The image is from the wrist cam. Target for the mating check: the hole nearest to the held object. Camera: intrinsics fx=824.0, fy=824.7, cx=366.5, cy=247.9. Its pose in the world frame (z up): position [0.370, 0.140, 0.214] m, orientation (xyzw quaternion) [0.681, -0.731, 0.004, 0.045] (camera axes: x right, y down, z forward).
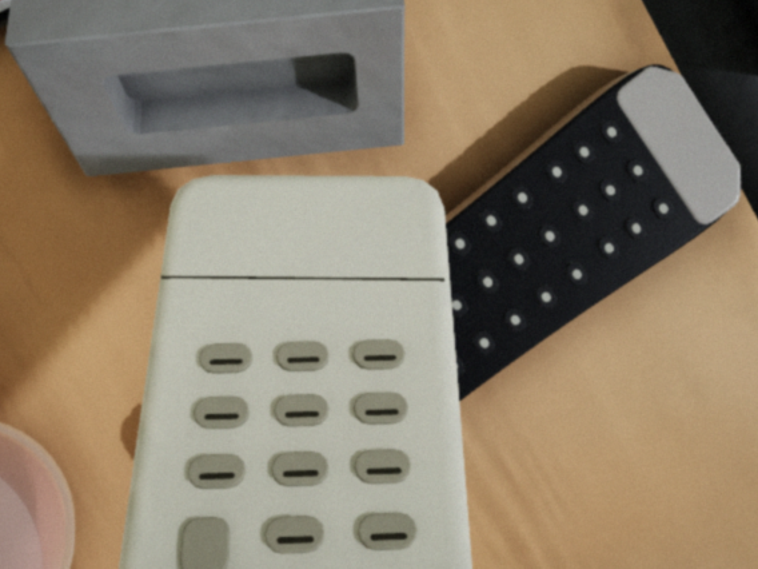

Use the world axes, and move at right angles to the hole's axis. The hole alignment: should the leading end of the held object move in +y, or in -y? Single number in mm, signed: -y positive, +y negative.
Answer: -15.7
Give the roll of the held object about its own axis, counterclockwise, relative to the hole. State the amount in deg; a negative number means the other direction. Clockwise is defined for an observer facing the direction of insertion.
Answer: -4
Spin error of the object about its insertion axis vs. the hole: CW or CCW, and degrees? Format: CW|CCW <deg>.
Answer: CW 4
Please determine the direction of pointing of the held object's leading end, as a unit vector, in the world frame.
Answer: [0.79, -0.08, -0.60]
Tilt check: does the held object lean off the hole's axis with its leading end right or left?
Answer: right
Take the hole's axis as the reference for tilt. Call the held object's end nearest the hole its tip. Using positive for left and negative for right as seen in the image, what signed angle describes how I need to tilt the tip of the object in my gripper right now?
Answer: 5°
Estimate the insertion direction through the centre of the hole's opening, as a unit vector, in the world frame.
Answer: [0.85, 0.00, -0.52]
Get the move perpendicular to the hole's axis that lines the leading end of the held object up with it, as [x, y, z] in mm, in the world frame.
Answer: [-1.7, 15.7, -2.7]
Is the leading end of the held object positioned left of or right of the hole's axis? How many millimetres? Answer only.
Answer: right, 15.6 mm
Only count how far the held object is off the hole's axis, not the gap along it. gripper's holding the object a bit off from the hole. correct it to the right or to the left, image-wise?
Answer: to the left
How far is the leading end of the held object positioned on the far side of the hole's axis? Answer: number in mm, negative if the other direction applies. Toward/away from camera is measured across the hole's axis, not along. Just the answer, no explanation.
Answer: -3.9
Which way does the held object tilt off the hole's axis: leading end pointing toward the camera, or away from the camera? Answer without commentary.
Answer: away
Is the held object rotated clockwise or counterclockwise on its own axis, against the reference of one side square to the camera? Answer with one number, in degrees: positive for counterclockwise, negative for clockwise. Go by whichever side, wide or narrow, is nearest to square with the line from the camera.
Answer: 3
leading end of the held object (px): (309, 199)
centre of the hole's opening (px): (235, 95)
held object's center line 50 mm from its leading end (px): (303, 414)
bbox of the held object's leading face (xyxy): [189, 170, 424, 226]
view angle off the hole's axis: 51 degrees
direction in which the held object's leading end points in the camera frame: [-0.02, -0.83, 0.56]
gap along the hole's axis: 32.5 mm
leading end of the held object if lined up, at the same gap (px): (238, 211)
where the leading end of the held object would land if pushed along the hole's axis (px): (300, 83)
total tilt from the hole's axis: 7 degrees
